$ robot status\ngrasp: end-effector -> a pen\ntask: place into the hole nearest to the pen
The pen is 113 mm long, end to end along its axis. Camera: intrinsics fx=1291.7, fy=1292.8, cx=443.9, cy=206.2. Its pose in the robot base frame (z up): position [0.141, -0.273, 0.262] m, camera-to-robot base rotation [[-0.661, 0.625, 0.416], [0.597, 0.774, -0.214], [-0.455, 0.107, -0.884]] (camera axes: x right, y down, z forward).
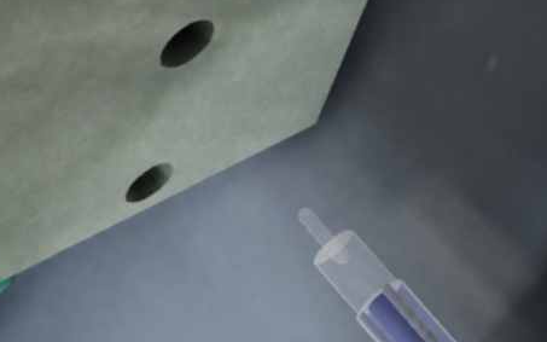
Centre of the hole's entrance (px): [187, 44]
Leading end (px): [301, 210]
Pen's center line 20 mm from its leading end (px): [385, 307]
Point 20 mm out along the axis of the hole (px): [264, 133]
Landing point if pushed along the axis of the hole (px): [170, 57]
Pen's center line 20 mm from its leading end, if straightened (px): [385, 308]
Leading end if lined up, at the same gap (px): [318, 196]
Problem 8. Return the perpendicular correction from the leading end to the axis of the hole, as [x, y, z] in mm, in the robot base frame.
[-2.9, -0.2, -1.7]
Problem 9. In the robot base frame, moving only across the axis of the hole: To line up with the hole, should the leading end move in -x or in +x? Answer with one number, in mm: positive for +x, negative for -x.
-3
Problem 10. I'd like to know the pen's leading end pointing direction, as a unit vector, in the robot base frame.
[0.09, -1.00, 0.00]
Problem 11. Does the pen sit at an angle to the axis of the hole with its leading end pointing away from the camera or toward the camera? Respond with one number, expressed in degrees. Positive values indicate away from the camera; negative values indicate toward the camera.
0.6
